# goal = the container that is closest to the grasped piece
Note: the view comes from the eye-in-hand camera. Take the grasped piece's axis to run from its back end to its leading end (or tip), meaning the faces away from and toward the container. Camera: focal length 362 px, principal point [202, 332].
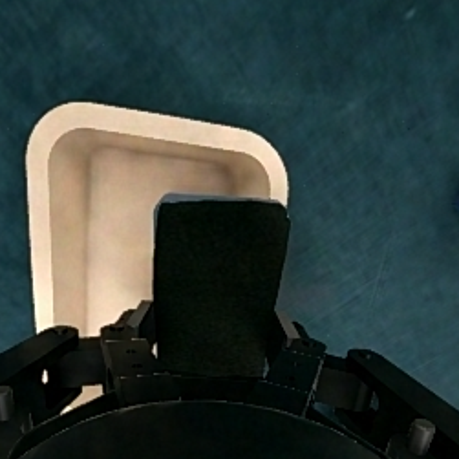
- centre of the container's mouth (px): [150, 302]
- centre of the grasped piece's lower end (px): [213, 304]
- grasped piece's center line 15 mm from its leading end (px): [212, 320]
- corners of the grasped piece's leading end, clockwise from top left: [160, 190], [286, 199], [251, 385], [161, 378]
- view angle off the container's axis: 25°
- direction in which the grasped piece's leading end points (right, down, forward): [0.05, -0.57, 0.82]
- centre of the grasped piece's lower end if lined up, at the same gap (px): [149, 312]
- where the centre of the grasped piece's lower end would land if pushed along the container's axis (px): [211, 295]

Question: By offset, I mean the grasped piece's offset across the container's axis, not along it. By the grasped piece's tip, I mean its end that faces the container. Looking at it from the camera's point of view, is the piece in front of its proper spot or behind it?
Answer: front

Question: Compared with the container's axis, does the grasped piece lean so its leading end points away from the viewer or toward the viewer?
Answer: toward

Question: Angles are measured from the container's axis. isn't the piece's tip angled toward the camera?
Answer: yes

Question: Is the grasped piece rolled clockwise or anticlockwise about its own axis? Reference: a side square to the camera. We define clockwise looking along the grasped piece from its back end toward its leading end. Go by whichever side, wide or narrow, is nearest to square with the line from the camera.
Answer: clockwise

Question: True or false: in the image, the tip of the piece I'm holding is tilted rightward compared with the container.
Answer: True

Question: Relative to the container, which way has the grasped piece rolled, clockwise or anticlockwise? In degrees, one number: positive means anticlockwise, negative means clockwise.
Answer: 6
